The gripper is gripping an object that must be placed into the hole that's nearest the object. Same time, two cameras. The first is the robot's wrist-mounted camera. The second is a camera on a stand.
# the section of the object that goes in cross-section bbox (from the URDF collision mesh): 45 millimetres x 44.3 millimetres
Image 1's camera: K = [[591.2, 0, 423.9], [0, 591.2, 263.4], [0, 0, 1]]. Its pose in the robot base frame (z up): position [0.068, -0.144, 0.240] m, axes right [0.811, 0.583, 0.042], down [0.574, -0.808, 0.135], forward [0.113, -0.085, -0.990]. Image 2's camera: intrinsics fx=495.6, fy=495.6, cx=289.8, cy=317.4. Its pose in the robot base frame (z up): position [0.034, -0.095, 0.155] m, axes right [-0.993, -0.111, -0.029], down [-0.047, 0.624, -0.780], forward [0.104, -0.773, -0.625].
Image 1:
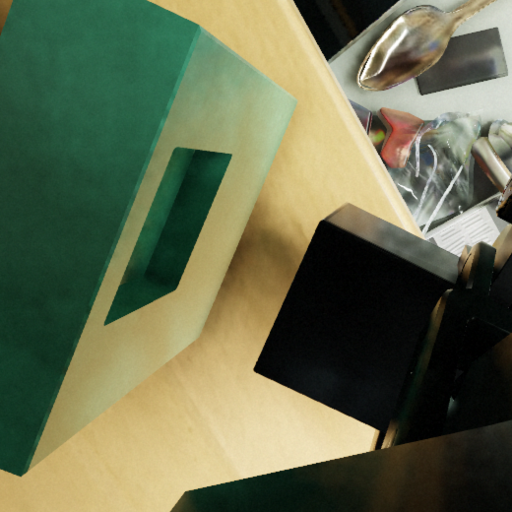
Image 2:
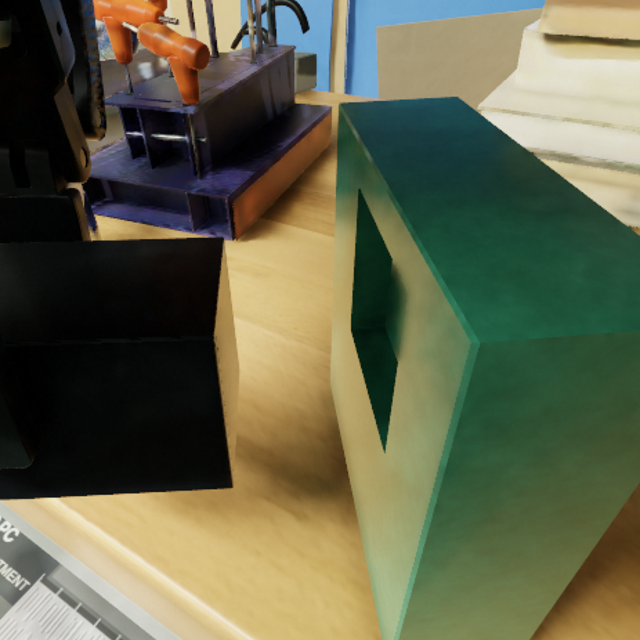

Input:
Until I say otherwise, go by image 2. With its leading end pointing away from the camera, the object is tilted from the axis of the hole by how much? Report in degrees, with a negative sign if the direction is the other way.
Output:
-1
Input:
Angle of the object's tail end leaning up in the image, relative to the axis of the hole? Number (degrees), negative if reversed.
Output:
+1
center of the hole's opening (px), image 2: x=371, y=316
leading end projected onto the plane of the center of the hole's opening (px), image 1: x=188, y=227
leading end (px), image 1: x=302, y=276
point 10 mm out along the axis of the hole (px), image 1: x=211, y=245
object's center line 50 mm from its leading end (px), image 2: x=24, y=368
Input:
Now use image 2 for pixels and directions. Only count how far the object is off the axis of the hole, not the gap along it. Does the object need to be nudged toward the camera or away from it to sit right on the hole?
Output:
Toward it
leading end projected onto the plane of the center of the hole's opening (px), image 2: x=368, y=346
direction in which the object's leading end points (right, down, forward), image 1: [-0.90, -0.43, -0.09]
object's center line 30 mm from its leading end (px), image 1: x=396, y=321
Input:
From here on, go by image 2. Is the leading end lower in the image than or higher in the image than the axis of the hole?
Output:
lower
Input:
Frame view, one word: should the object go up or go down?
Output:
up
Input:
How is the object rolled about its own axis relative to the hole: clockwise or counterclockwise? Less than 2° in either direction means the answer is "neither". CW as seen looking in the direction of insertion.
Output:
counterclockwise
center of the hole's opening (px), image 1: x=176, y=229
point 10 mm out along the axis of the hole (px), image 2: x=329, y=319
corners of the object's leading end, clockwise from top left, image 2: x=225, y=235, x=240, y=368, x=235, y=489, x=213, y=336
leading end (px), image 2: x=230, y=356
